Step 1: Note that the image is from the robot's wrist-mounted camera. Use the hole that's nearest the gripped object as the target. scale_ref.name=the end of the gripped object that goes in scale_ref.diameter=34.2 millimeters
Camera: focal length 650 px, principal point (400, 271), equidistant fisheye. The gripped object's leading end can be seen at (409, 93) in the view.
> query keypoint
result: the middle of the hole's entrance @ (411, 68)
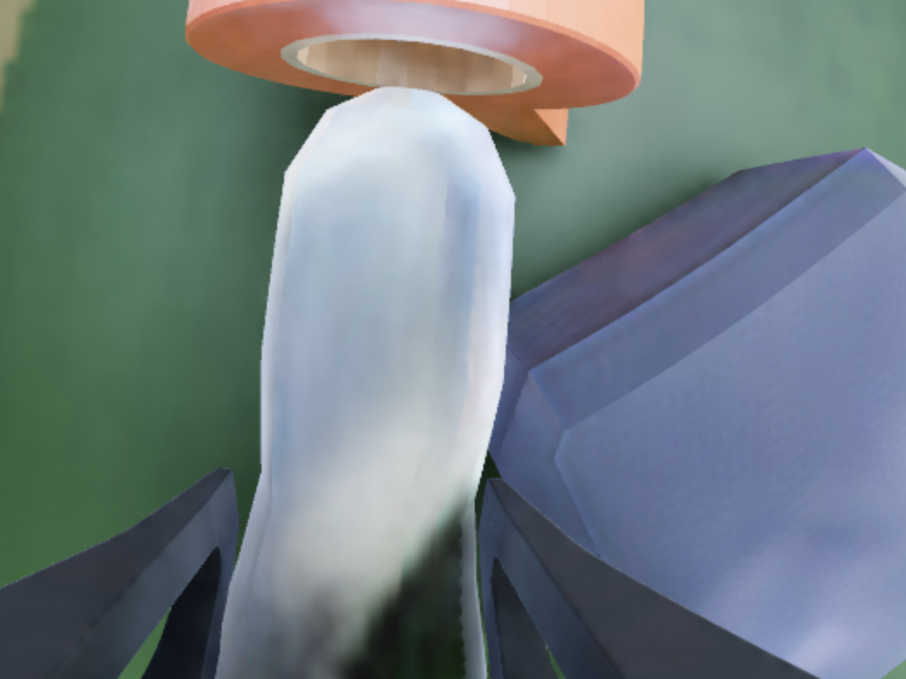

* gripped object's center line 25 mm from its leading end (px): (391, 259)
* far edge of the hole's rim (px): (409, 88)
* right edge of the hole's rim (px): (524, 82)
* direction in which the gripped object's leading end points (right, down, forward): [0.11, -0.99, -0.12]
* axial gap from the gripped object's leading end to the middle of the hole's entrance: 4.2 mm
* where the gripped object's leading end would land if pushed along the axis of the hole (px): (412, 66)
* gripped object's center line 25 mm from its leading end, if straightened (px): (391, 259)
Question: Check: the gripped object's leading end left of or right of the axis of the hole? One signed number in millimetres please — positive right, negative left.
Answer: +0.1
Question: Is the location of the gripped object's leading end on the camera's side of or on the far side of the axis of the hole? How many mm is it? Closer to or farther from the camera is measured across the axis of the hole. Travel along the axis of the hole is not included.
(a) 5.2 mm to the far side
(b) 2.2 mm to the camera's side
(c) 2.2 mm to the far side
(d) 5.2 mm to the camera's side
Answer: b
